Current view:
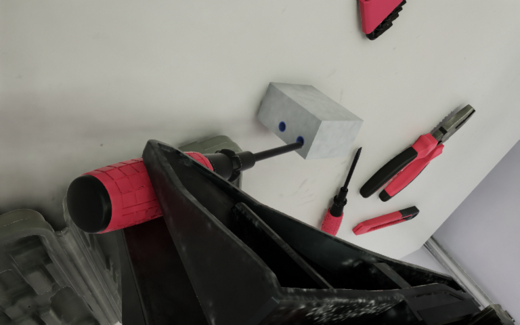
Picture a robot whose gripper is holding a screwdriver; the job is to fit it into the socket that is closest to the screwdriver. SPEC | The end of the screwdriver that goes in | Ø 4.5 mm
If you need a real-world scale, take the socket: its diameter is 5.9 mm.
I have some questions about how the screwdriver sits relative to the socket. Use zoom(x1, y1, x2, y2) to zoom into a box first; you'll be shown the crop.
zoom(240, 90, 340, 190)
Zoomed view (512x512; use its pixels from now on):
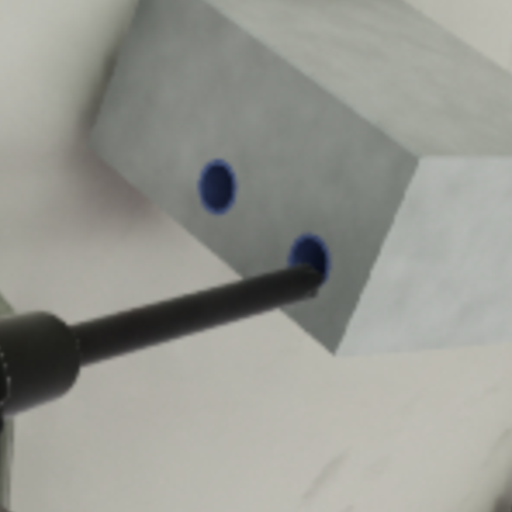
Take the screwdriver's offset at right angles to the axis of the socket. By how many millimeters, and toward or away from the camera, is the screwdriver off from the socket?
6 mm toward the camera.
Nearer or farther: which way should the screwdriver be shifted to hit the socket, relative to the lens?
Farther
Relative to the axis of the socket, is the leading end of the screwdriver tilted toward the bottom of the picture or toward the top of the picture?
Up
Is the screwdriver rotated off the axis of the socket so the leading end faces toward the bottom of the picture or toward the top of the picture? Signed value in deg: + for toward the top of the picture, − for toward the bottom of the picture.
5
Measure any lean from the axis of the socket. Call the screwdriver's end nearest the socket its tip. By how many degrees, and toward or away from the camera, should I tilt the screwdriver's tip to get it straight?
19 degrees, toward the camera.
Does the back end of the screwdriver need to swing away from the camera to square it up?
Yes
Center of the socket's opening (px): [309, 262]
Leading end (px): [319, 277]
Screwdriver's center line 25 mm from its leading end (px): [230, 302]
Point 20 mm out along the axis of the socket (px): [193, 267]
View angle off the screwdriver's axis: 25°
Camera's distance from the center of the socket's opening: 27.7 cm
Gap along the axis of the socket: 4 mm
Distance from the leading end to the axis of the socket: 6 mm
